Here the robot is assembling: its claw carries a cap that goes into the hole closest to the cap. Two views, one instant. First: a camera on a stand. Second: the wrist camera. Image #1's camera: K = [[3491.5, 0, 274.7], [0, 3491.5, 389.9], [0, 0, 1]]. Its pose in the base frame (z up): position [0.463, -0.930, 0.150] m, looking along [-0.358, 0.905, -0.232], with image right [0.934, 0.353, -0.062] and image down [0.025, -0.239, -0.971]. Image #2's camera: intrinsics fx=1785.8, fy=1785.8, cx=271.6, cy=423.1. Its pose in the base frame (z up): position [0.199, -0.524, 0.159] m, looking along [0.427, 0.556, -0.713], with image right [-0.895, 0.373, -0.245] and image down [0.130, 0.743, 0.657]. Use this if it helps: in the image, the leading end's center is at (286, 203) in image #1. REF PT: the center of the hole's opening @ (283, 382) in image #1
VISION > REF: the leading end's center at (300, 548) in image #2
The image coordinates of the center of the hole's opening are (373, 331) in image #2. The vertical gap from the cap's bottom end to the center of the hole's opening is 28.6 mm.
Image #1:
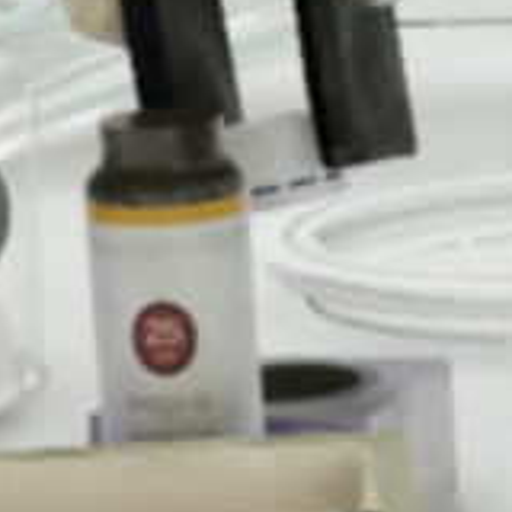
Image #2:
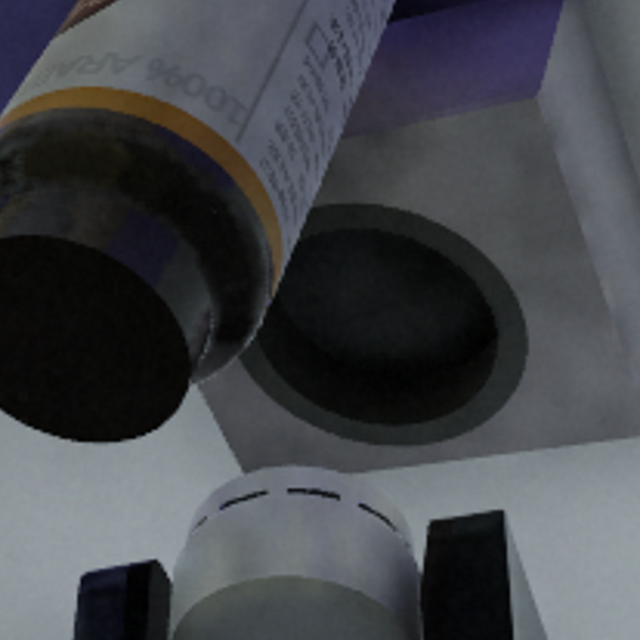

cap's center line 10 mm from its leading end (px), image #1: (273, 141)
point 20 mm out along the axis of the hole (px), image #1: (275, 259)
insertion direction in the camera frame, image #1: [0.06, 0.97, 0.23]
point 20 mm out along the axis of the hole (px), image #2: (329, 465)
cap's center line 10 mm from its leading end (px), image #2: (294, 631)
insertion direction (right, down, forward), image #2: [0.24, -0.66, 0.71]
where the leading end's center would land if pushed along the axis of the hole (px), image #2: (365, 349)
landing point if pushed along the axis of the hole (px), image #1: (297, 379)
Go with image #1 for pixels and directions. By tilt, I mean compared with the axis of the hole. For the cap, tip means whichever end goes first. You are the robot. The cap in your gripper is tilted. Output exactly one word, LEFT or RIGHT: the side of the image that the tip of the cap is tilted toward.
RIGHT
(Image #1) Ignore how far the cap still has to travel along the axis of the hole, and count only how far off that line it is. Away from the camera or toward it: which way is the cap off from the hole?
away
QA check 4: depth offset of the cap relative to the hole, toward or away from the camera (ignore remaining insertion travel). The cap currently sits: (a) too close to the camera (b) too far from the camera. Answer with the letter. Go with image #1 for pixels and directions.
b
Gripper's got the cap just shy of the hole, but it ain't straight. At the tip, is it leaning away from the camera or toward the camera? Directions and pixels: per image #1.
Toward
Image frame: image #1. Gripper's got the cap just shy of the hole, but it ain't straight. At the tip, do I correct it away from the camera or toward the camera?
Away
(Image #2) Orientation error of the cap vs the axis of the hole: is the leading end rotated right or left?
left
